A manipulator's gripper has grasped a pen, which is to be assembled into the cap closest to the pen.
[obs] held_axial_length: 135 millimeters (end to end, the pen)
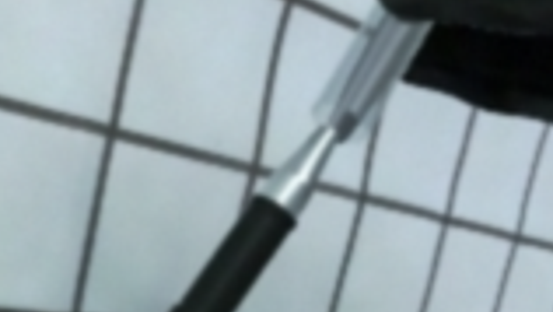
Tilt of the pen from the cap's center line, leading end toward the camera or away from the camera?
Toward
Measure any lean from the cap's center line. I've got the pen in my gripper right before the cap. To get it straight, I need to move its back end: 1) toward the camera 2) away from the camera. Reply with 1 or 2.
1
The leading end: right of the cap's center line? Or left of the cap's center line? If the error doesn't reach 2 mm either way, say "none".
none
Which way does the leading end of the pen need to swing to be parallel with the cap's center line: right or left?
Left
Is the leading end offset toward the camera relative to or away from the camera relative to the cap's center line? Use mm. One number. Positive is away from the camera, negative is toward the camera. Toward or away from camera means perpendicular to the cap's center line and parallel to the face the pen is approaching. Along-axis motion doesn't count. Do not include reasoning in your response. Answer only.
+2
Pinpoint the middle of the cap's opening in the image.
(338, 123)
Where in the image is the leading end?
(330, 130)
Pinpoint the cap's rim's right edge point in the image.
(364, 137)
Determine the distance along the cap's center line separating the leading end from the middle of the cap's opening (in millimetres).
1 mm
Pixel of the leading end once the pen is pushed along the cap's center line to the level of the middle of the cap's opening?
(332, 127)
